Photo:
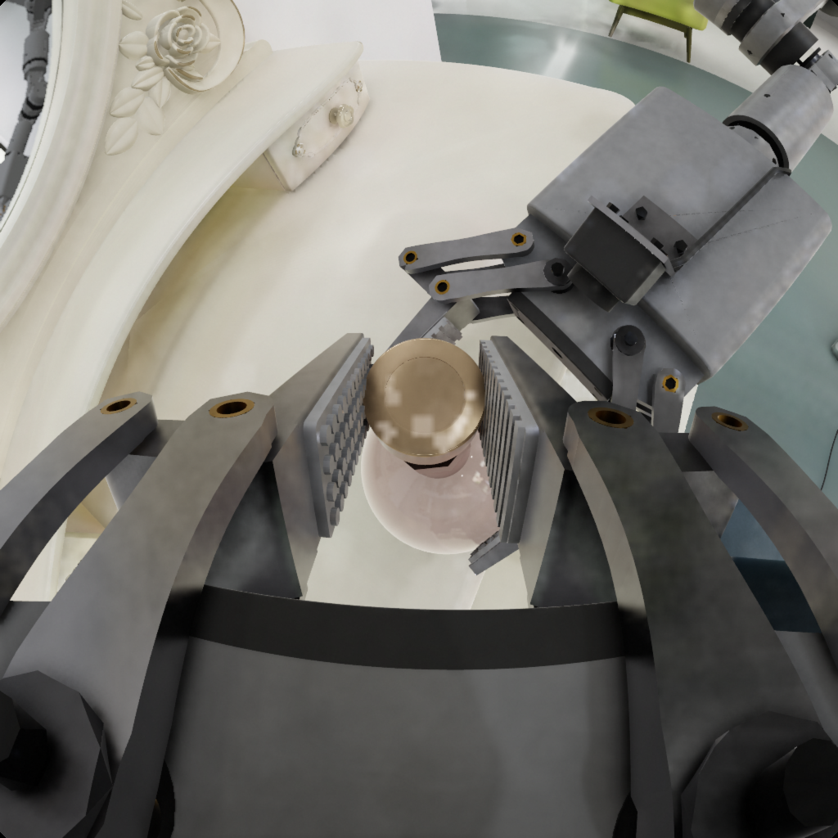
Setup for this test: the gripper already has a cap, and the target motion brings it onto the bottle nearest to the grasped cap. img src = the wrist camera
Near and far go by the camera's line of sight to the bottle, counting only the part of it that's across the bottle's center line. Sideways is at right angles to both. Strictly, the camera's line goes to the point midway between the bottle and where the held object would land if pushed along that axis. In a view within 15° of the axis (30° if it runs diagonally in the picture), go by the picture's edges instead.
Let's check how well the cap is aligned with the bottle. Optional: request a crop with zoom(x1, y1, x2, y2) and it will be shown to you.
zoom(300, 300, 510, 510)
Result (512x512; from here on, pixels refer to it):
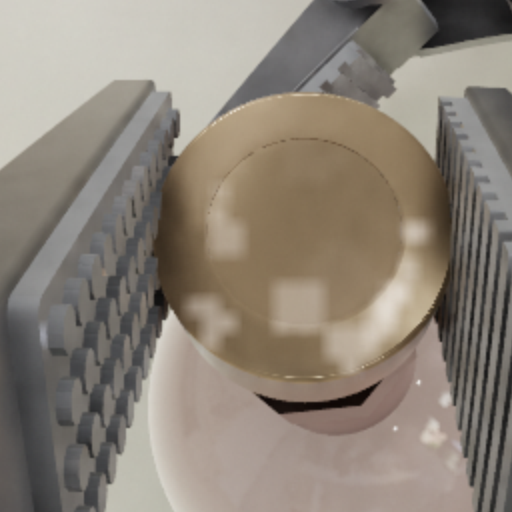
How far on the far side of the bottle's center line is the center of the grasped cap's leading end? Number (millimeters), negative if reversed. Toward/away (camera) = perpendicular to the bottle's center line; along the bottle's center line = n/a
3
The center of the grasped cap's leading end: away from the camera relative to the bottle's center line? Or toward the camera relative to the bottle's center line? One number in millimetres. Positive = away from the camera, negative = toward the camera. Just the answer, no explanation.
3
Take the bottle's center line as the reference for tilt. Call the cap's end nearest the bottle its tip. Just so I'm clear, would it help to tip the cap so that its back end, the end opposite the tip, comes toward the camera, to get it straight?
No
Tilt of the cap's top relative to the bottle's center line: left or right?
right
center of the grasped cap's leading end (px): (305, 269)
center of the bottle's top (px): (312, 311)
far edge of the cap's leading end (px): (245, 157)
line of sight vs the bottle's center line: 15°
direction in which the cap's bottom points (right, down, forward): [0.03, 0.24, 0.97]
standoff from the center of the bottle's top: 5 mm
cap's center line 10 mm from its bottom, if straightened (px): (291, 242)
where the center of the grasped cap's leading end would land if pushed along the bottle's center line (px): (312, 280)
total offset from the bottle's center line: 4 mm
